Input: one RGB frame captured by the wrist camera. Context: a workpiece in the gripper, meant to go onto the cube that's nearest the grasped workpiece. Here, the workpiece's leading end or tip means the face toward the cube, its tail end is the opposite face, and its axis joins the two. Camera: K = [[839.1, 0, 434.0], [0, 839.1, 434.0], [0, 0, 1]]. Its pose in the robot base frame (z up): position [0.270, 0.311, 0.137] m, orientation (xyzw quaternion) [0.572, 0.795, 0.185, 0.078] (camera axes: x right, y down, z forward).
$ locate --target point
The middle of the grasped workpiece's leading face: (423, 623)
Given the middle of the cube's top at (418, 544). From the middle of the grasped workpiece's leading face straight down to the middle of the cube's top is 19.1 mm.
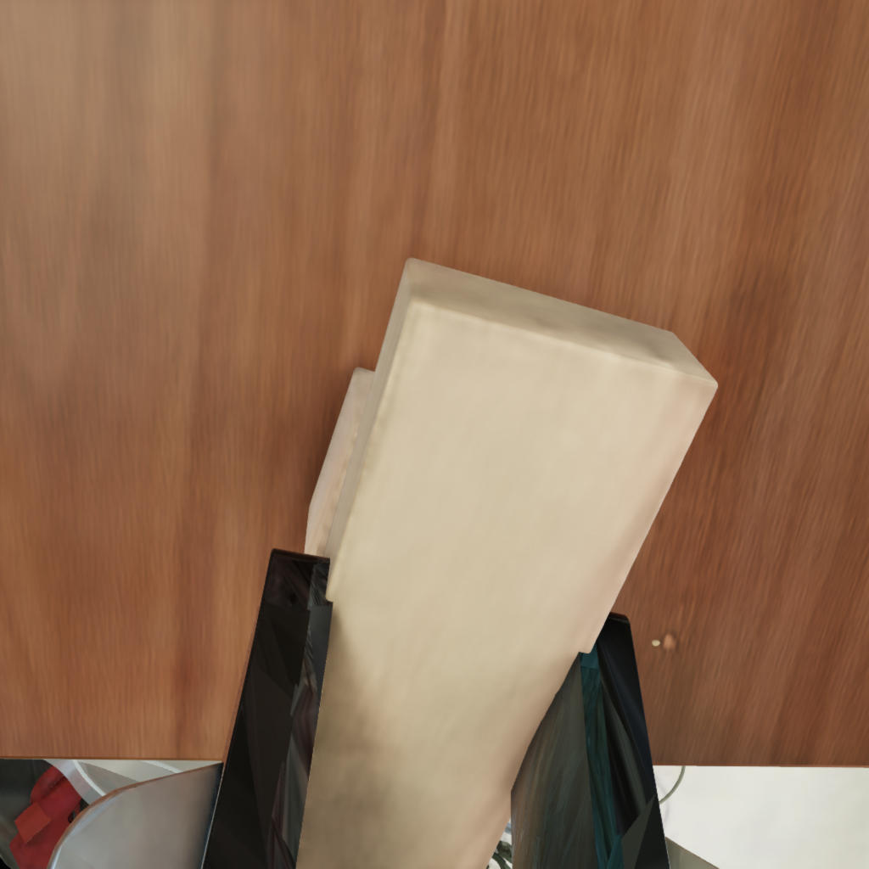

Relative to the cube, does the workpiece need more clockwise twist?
Yes.
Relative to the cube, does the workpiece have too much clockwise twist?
No.
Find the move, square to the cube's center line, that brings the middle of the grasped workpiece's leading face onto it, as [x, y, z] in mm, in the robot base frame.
[-0.6, 0.4, 0.0]
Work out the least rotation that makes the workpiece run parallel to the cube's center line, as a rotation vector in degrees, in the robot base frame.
[0, -5, 0]
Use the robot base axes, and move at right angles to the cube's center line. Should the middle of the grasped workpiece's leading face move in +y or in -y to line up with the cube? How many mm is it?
+y, 0.4 mm
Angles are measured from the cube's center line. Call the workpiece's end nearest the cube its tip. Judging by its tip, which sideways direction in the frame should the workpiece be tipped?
Left
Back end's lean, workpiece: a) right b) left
b
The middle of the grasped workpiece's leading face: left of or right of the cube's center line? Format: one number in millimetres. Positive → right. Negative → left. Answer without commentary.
-0.6
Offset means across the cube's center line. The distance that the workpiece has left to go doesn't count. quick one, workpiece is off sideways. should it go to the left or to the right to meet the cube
to the right
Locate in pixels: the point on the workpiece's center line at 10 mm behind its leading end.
(427, 680)
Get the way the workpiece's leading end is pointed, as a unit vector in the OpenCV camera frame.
[-0.05, -0.46, 0.89]
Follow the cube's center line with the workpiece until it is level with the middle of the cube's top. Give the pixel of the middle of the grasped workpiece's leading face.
(413, 546)
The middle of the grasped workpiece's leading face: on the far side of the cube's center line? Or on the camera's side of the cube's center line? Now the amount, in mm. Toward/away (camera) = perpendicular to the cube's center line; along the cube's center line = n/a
Far side, 0.3 mm
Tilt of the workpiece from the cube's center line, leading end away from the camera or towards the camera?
Towards
